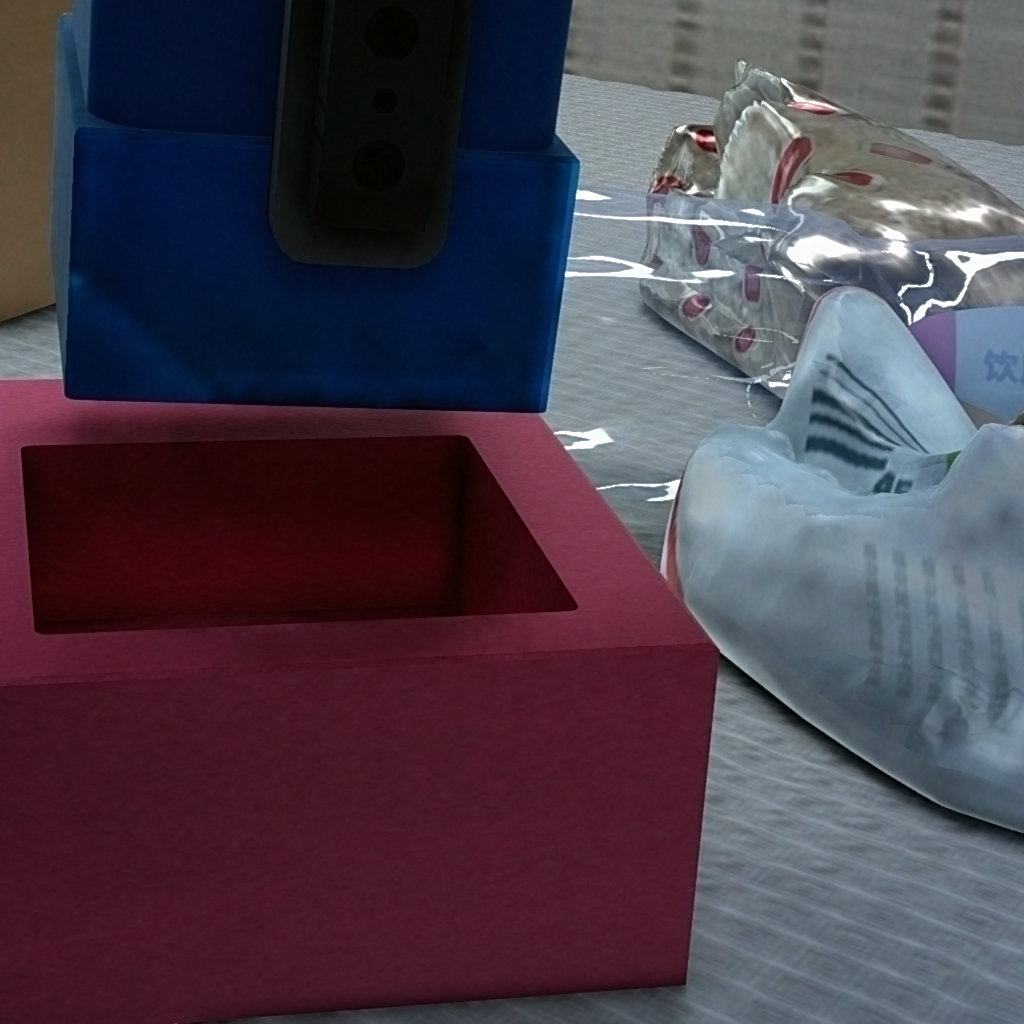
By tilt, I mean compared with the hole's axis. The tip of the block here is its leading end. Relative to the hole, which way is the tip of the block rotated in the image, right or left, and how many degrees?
Left, 3 degrees
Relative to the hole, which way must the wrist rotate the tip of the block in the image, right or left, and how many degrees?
Right, 3 degrees
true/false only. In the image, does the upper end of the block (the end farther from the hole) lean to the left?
false
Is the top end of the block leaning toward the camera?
Yes
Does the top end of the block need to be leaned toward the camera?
No
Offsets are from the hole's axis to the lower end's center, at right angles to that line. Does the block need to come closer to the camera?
Yes.
